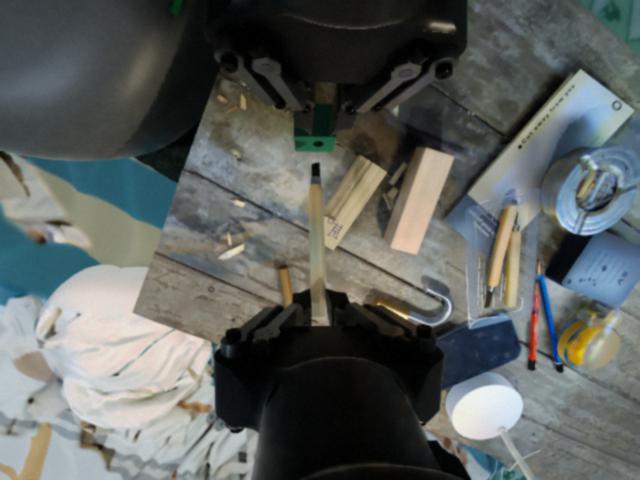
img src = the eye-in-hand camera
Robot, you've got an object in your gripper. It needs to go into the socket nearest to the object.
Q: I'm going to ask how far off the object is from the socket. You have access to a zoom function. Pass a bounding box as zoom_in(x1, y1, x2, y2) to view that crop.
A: zoom_in(240, 110, 340, 210)
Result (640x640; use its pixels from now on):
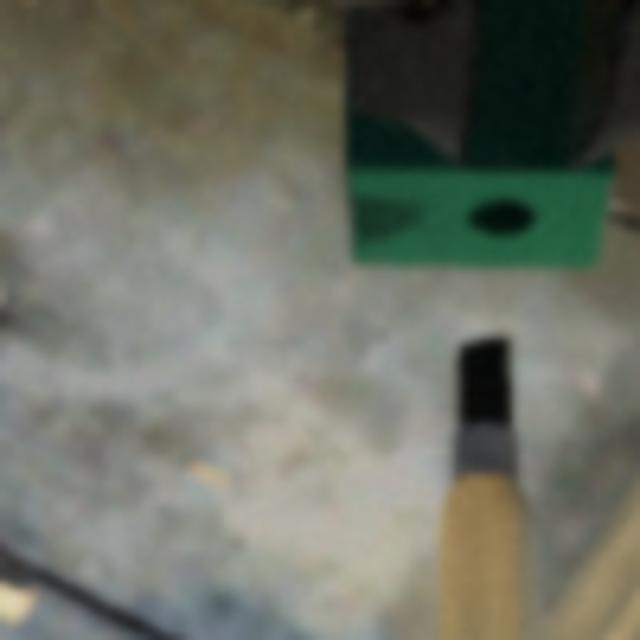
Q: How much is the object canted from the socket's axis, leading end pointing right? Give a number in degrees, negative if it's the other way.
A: -0.4
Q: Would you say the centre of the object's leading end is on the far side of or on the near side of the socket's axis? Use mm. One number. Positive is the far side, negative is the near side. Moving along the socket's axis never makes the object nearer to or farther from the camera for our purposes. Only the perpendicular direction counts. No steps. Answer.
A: -2
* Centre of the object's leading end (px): (484, 337)
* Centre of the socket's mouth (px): (501, 218)
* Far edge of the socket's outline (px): (501, 235)
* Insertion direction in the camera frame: [-0.01, -0.98, 0.19]
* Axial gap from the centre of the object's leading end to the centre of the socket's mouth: 18 mm
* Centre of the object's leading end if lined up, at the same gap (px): (503, 345)
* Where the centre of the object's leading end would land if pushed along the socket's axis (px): (482, 209)
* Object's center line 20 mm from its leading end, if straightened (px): (486, 481)
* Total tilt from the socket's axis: 0.4°
